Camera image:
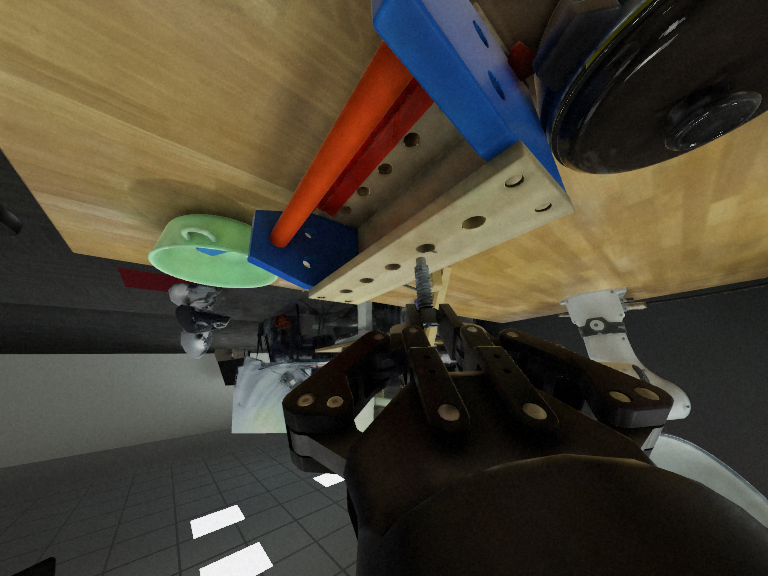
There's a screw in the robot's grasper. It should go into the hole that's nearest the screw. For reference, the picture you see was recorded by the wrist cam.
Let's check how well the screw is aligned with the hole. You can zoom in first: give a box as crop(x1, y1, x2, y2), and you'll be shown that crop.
crop(370, 220, 470, 320)
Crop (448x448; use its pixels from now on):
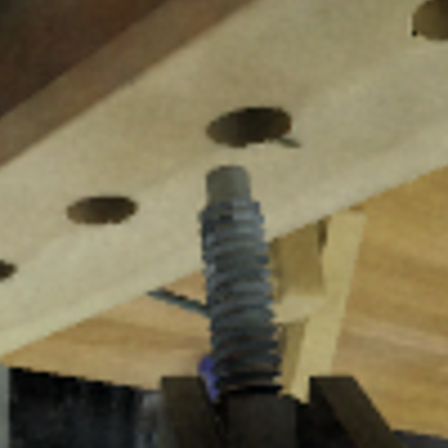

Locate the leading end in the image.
(226, 173)

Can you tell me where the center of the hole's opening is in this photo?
(249, 128)

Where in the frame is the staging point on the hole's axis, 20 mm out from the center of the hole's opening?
(262, 238)

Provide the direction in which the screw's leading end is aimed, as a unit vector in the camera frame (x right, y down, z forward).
[-0.04, -0.94, 0.33]

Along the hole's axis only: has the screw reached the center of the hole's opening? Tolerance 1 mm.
no

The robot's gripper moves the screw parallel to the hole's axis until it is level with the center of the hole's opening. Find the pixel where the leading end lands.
(222, 138)

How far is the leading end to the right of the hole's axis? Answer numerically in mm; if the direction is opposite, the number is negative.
-4.6

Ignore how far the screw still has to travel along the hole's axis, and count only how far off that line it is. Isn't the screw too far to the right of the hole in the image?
No

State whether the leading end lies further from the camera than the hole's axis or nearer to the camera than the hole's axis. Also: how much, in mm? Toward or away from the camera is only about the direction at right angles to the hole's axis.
further, 2.1 mm
